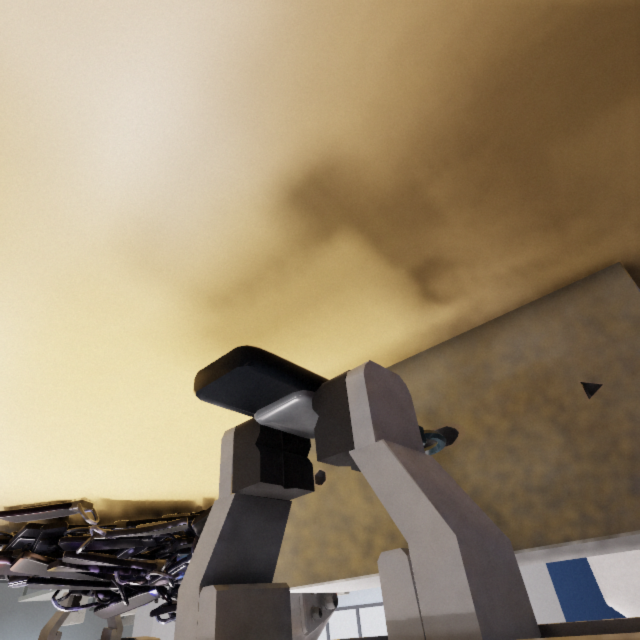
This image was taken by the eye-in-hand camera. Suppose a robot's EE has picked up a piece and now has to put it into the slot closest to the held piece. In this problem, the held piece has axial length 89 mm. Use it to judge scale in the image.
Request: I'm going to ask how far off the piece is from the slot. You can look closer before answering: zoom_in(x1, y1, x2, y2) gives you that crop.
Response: zoom_in(390, 420, 530, 560)
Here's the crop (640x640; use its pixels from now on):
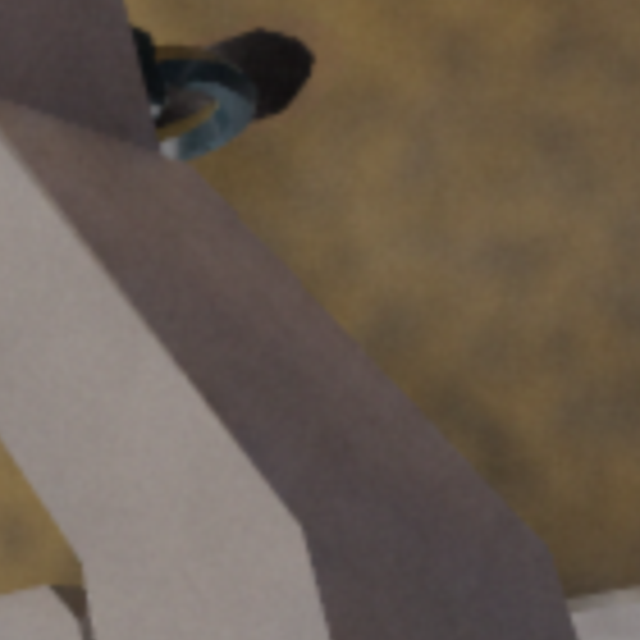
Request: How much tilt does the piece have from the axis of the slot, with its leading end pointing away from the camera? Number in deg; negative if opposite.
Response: 1
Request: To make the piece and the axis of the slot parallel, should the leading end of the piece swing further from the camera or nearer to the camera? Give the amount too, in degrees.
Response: 1 degree nearer
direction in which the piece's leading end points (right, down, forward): [0.65, 0.39, 0.65]
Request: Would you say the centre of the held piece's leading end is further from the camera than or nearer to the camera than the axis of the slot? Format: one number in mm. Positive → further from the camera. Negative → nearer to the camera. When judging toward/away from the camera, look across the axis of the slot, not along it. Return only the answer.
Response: -7.5
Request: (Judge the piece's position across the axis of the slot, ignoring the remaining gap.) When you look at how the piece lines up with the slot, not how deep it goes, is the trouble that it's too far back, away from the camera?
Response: No
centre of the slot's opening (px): (191, 96)
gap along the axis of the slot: 11.5 mm
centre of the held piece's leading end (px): (183, 148)
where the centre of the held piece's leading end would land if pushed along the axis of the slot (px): (254, 179)
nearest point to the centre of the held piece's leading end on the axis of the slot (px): (119, 62)
